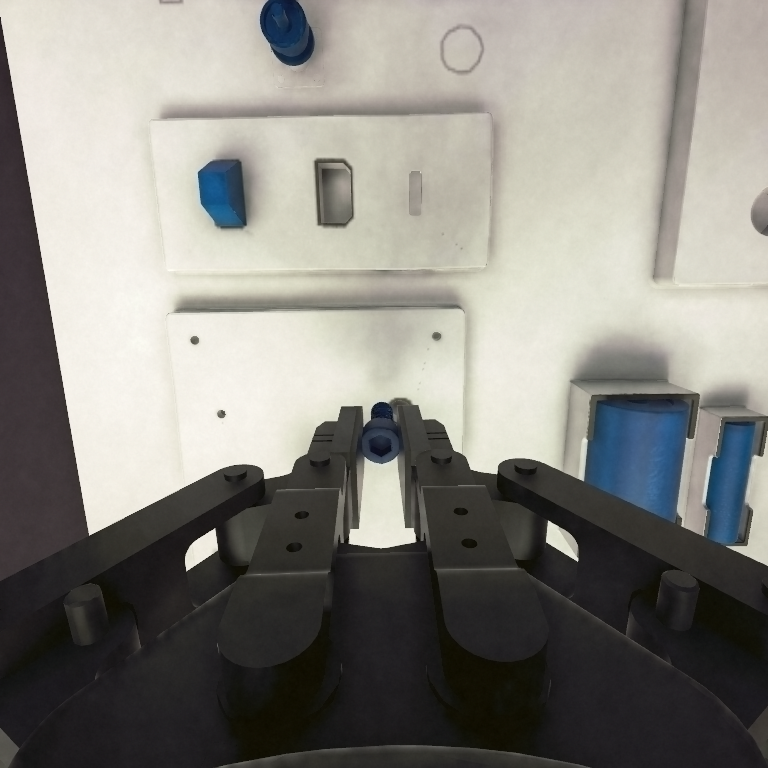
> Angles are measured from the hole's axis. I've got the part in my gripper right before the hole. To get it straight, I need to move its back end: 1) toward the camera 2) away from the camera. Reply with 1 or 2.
1
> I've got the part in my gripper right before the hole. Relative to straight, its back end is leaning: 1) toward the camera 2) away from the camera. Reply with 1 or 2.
2
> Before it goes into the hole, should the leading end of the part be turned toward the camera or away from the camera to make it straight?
away
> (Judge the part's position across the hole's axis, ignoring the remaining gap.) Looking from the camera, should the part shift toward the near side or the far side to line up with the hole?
Far side
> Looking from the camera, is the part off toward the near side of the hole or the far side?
Near side
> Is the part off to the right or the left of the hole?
It's off to the left.
